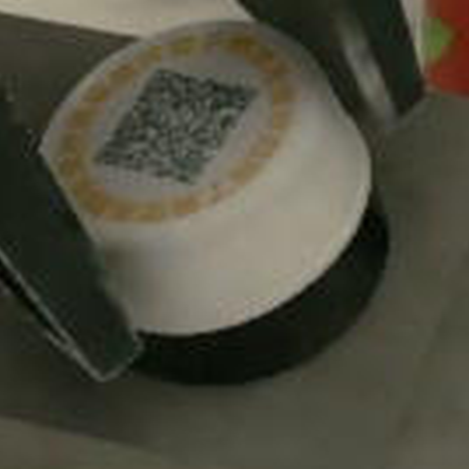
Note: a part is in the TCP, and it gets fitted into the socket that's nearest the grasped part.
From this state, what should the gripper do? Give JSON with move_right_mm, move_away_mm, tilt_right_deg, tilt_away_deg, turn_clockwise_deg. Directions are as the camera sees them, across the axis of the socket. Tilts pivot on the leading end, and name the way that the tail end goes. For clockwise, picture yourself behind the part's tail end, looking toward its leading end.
{"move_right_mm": -0.4, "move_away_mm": -0.3, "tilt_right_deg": 6, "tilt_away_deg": -9, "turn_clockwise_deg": 0}
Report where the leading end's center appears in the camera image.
(221, 211)
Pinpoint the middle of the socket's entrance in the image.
(231, 250)
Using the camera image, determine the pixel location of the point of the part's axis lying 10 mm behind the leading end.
(185, 144)
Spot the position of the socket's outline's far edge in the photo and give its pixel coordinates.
(189, 133)
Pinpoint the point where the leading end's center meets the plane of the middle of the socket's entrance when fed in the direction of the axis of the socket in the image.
(234, 247)
